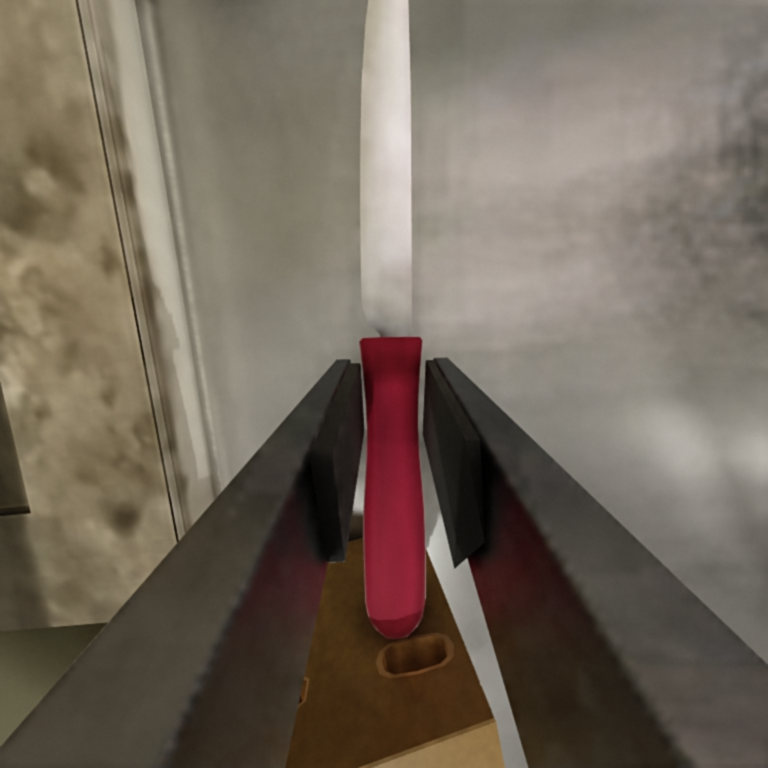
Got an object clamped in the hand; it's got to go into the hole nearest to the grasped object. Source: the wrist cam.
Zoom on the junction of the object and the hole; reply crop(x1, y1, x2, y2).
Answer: crop(200, 420, 520, 740)
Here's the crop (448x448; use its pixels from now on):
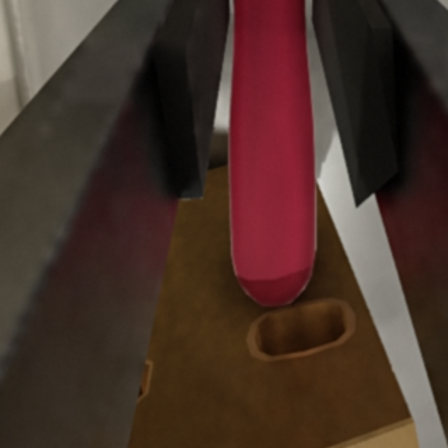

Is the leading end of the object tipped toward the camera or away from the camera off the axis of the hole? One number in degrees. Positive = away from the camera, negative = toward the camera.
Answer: 6

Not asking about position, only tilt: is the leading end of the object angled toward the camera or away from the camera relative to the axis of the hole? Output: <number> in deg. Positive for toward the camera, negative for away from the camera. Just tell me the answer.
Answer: -6

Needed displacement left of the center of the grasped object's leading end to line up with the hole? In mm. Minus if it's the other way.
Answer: -5

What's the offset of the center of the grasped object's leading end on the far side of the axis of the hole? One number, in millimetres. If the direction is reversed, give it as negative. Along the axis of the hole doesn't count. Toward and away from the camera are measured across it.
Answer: 5

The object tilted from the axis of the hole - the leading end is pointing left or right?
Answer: left

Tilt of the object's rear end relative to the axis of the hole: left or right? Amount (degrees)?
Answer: 10 deg right

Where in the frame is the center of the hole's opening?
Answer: x=300, y=327

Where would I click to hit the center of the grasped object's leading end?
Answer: x=274, y=297

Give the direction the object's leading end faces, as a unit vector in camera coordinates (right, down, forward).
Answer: [0.02, 0.99, 0.15]

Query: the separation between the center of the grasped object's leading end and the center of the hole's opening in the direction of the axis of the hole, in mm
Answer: 4

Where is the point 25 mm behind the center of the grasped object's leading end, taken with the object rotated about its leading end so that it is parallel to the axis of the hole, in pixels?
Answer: x=254, y=202

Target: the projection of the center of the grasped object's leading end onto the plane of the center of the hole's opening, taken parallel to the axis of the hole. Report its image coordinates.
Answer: x=277, y=311
